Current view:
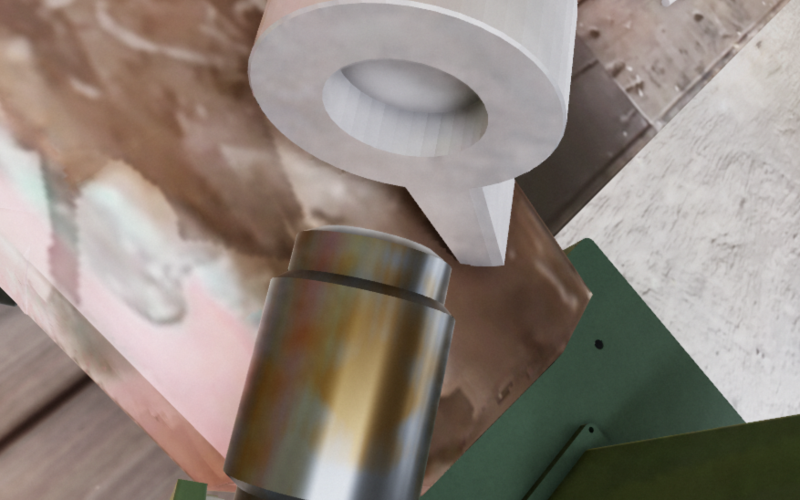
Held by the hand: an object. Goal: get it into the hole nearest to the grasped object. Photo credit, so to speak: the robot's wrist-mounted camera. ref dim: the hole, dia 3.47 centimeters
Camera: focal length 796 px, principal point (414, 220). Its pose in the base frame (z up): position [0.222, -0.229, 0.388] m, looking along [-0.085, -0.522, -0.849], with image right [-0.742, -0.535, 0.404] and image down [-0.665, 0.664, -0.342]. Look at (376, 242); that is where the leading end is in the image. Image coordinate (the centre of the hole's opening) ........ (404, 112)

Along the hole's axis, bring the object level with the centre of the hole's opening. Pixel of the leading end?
(406, 98)

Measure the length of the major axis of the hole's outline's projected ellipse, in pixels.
168 px

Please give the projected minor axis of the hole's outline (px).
93 px

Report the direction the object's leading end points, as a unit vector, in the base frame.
[0.46, -0.86, 0.23]

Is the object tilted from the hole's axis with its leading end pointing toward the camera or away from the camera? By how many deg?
Toward, 13 degrees

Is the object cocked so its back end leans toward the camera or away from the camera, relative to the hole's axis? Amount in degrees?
Away, 13 degrees

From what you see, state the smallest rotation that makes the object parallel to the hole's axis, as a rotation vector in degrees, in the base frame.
[12, 6, -3]

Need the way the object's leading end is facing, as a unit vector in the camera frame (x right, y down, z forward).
[0.21, -0.95, 0.21]

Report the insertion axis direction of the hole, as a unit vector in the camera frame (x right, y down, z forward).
[0.17, -0.88, 0.44]

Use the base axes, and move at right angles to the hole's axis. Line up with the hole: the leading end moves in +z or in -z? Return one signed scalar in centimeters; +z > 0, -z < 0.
-0.45

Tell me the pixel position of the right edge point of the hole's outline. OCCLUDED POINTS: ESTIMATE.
(486, 129)

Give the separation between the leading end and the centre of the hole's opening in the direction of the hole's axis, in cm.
3.23 cm

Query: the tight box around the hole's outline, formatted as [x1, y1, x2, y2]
[322, 58, 488, 156]

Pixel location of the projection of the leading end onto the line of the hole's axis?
(375, 252)

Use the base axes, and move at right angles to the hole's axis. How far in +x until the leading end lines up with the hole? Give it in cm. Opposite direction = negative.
-0.14

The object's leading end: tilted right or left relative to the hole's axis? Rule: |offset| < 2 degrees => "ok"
ok

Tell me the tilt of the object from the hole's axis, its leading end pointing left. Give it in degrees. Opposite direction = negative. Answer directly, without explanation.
-1

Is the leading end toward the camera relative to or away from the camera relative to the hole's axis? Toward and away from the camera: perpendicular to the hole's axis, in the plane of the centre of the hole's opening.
Toward

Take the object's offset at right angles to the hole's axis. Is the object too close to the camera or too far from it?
Too close

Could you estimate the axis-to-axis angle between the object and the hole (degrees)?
13 degrees
